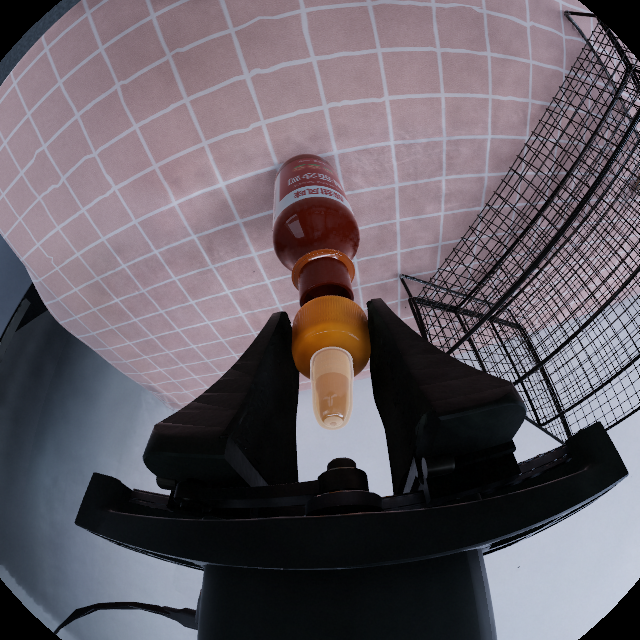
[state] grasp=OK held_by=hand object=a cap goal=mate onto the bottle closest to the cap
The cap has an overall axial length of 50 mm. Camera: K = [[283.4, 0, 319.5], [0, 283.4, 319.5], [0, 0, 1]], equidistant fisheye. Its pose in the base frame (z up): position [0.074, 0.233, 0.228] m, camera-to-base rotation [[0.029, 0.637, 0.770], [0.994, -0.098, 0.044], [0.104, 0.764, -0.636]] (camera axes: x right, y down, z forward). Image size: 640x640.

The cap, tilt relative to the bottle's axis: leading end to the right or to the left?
Right

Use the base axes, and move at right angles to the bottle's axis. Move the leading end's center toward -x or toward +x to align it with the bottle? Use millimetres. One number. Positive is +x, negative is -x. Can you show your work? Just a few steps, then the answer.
Move to the right ≈ 0.4 mm, along [-0.10, 0.99, 0.00]
Move away from the viewer ≈ -2.5 mm, along [0.99, 0.10, 0.00]
x: 0.4 × -0.1 + -2.5 × 0.99 = -2.5 mm
Final answer: -2.5

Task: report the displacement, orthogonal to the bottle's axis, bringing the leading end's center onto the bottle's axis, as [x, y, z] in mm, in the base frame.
[-2.5, 0.2, 0.0]

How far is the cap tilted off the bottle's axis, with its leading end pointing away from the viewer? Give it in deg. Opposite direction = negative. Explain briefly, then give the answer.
If it were straight, the cap would be seen about 52° from end-on
It's seen about 36° from end-on
Its rear end leans 52 - 36 = 16° toward the viewer, so its leading end points away from the viewer
Final answer: 16

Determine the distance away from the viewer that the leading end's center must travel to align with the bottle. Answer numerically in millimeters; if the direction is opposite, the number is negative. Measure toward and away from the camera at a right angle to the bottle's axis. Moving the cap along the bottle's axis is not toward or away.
-2.5

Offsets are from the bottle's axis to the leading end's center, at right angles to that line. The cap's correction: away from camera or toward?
Toward the camera.

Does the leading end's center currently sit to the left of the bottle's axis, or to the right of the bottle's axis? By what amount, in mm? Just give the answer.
0.4 mm left

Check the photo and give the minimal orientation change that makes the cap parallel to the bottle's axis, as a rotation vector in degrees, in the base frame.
[-5, 16, 0]
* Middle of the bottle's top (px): (327, 302)
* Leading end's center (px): (330, 327)
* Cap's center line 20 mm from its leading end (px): (332, 359)
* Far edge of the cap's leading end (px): (334, 355)
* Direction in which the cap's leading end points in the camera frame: [-0.01, -0.56, 0.83]
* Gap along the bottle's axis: 12.6 mm
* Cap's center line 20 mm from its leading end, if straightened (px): (336, 368)
